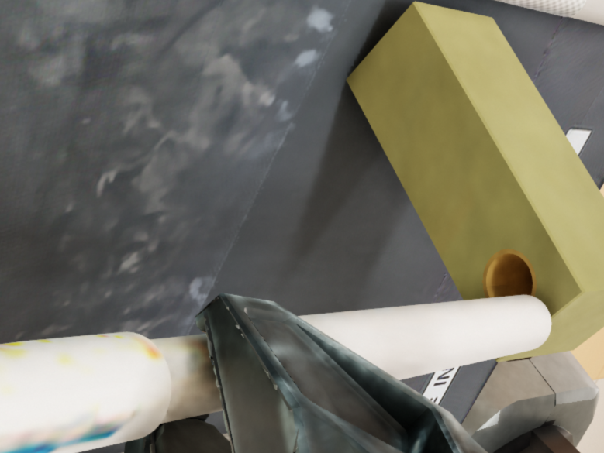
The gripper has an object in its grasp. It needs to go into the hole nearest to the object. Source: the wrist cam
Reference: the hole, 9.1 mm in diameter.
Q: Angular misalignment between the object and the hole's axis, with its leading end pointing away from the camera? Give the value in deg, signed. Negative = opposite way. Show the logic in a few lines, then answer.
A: If it were straight, the object would be seen about 37° from end-on
It's seen about 21° from end-on
Its rear end leans 37 - 21 = 16° nearer to the camera, so its leading end points further from the camera
Answer: 16
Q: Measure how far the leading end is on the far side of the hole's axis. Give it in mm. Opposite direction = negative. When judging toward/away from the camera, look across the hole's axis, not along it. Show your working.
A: Leading end at (525, 322), hole at (508, 282)
Gap along the axis ≈ 2.2 mm
Pushed straight in, it lands at (534, 321)
Its miss has a component of 21.2 px nearer to the camera
Scale that way ≈ 5.21 px/mm
Offset = 21.2 / 5.21 = 4.1 mm
Answer: -4.1
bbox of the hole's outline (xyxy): [486, 253, 532, 312]
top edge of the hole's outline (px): (506, 253)
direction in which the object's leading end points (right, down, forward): [0.43, 0.03, 0.90]
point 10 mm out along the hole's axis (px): (467, 285)
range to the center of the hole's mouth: 17.3 cm
